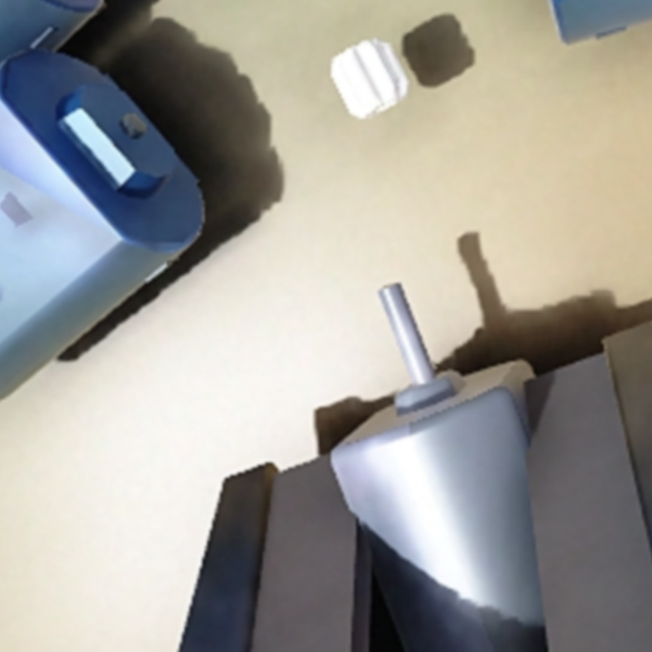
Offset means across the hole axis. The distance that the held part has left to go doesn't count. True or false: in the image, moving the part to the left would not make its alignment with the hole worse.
False
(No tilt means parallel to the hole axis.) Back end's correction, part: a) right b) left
a
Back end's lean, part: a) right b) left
b
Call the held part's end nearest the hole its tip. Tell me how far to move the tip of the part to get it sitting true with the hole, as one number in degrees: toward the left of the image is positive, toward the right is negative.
6°
